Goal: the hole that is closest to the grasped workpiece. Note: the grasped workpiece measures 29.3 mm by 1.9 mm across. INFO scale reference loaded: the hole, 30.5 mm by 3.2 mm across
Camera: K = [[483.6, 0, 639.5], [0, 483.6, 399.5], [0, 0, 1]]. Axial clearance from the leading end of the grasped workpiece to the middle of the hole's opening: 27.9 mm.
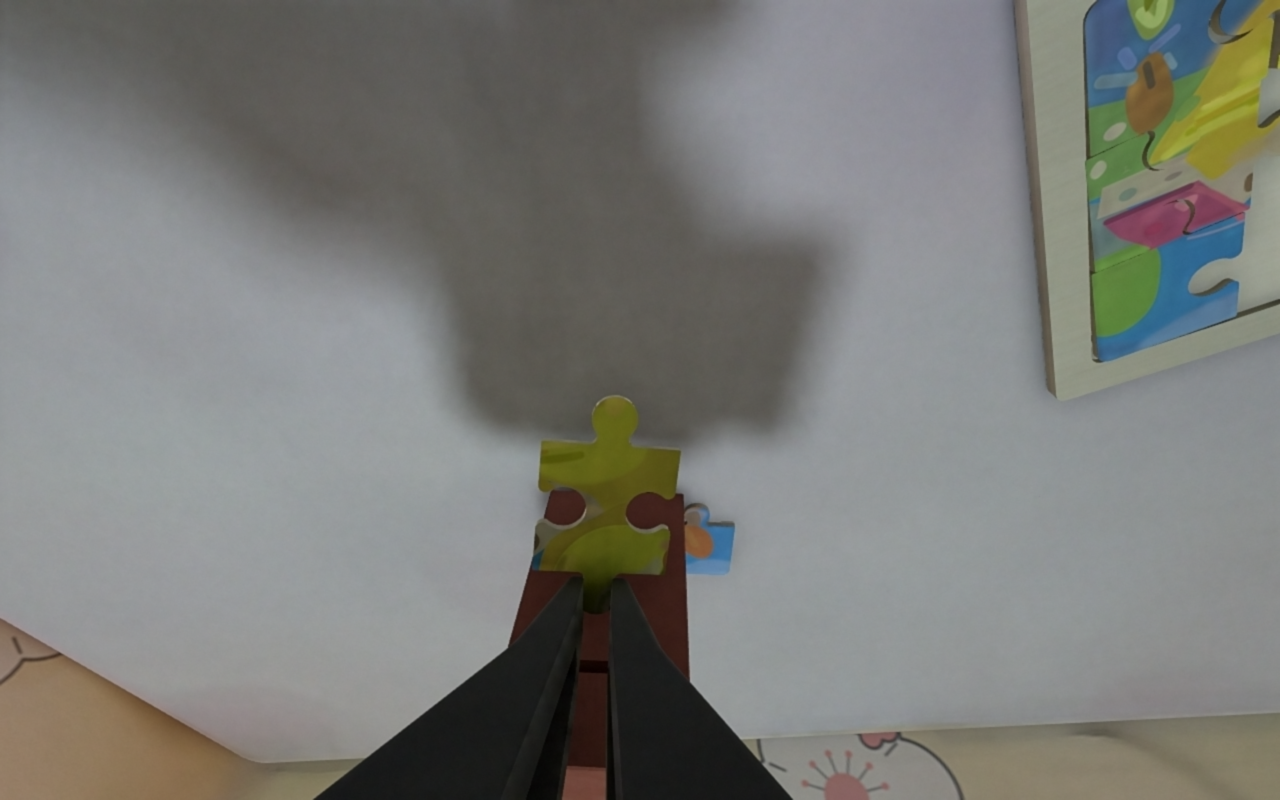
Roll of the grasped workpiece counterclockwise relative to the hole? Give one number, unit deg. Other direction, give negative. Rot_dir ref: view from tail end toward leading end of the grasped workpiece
8
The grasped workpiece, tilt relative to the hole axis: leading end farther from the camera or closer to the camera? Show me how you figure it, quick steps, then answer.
Leading end at (595, 611)
30 mm back along its center line: (608, 486)
If it were straight, that would be at (584, 521)
The difference has a component of 40.1 px farther from the camera
At about 3.65 px/mm, that's 40.1 / 3.65 = 11.0 mm
Its tail end leans asin(11.0 / 30) = 22° that way, so its leading end points closer to the camera
Answer: closer
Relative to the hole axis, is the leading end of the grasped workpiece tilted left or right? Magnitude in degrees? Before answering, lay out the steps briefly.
Leading end at (595, 611)
30 mm back along its center line: (608, 486)
If it were straight, that would be at (584, 521)
The difference has a component of 29.0 px right
At about 4.98 px/mm, that's 29.0 / 4.98 = 5.8 mm
Its tail end leans asin(5.8 / 30) = 11° that way, so its leading end points left
Answer: left, 11 degrees
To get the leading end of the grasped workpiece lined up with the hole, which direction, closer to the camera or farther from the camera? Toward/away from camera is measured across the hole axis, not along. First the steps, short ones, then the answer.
Leading end at (595, 611), hole at (601, 666)
Gap along the axis ≈ 27.9 mm
Pushed straight in, it lands at (602, 673)
Its miss has a component of 6.9 px closer to the camera
Scale that way ≈ 3.91 px/mm
Offset = 6.9 / 3.91 = 1.8 mm
Answer: farther
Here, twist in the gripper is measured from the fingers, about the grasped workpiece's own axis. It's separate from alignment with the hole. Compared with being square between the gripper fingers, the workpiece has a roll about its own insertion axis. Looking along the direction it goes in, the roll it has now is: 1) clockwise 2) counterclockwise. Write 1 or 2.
2
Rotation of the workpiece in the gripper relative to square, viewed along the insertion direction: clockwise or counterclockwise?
Counterclockwise
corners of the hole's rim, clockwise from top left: (544, 658), (659, 663), (659, 675), (542, 670)
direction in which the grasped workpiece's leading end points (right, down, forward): [-0.11, 0.98, 0.19]
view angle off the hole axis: 27 degrees
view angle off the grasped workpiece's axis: 55 degrees
